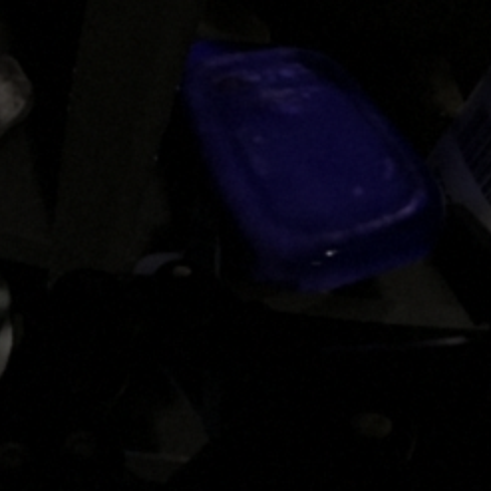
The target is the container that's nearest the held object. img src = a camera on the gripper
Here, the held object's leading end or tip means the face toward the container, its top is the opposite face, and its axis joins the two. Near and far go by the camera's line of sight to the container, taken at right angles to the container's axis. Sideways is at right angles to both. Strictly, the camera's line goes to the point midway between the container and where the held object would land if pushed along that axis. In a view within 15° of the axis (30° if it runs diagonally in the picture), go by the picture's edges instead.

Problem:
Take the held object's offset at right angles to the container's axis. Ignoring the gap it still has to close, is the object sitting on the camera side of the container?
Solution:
Yes
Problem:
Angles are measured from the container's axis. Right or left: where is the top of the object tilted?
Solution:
left
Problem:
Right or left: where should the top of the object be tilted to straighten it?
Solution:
right
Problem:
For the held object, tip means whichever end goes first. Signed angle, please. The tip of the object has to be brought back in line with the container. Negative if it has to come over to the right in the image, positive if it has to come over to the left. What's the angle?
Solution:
16°
